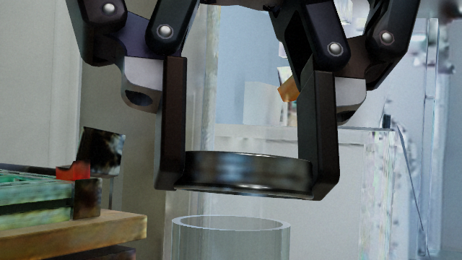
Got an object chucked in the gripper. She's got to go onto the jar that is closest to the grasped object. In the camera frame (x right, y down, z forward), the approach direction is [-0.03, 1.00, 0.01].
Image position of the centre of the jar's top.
(231, 222)
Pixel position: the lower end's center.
(243, 194)
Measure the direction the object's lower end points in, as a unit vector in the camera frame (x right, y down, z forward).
[-0.08, 0.99, -0.11]
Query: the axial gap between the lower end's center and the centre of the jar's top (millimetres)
9.1
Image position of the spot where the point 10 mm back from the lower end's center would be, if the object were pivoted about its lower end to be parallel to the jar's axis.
(244, 161)
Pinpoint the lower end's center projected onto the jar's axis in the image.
(232, 193)
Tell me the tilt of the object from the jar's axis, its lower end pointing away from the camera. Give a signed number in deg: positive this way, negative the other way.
-7
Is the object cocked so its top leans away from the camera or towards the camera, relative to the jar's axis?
away
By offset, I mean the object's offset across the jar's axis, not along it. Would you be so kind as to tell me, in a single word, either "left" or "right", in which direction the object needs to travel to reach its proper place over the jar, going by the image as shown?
left
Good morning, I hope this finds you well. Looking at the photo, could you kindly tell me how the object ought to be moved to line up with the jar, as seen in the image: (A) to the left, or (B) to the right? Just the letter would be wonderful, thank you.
A
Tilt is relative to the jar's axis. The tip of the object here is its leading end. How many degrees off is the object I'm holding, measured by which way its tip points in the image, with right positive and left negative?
-2°
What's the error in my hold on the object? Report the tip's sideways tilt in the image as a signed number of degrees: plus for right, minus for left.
-2°
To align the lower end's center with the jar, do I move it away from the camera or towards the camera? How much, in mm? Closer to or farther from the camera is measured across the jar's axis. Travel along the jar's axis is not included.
Can't tell exactly from this view: somewhere between 0.0 mm and 10.0 mm away. A closer look or another angle would help.
